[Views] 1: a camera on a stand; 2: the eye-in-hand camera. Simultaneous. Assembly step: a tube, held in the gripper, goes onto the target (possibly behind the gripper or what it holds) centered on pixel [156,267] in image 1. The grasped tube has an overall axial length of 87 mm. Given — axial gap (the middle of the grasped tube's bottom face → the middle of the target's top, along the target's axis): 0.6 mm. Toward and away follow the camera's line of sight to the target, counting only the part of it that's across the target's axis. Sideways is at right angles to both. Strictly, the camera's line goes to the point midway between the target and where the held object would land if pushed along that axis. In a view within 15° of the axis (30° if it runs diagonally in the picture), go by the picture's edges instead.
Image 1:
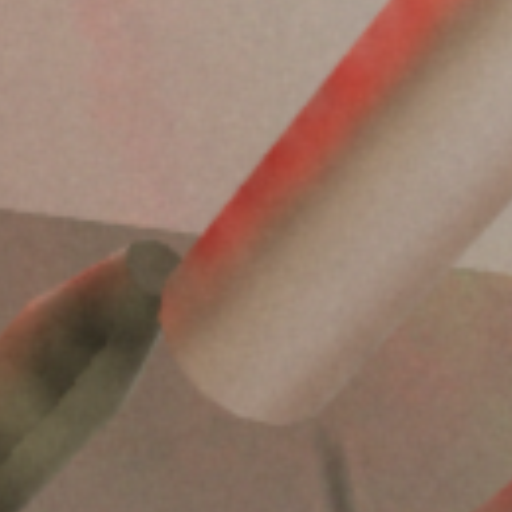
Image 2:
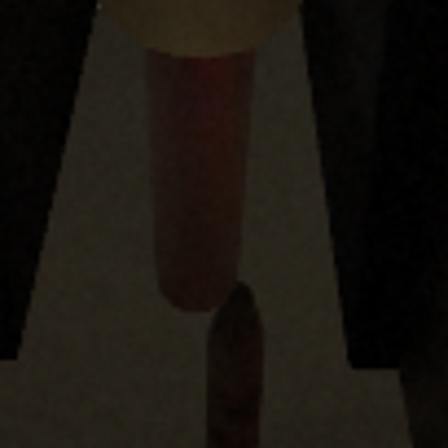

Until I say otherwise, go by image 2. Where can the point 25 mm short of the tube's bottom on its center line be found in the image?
[198, 180]

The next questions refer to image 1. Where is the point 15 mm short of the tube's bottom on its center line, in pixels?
[371, 194]

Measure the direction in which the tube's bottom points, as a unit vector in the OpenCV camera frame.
[-0.38, 0.63, 0.68]

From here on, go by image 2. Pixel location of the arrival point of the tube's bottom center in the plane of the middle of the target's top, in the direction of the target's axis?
[197, 271]

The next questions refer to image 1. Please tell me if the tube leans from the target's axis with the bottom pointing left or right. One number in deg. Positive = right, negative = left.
3.6

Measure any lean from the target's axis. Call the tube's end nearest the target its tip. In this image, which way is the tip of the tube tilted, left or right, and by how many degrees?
Right, 3.6 degrees

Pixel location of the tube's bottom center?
[250, 337]

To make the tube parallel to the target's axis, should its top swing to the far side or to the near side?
Near side

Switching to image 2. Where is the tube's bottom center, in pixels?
[197, 269]

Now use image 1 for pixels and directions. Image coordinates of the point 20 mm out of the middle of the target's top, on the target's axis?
[318, 95]

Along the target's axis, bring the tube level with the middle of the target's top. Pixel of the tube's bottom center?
[245, 341]

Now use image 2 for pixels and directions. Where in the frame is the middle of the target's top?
[238, 295]

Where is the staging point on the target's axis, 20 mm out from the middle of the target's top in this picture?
[242, 214]

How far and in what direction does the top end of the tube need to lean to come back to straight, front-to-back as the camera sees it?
5.2° away from the camera
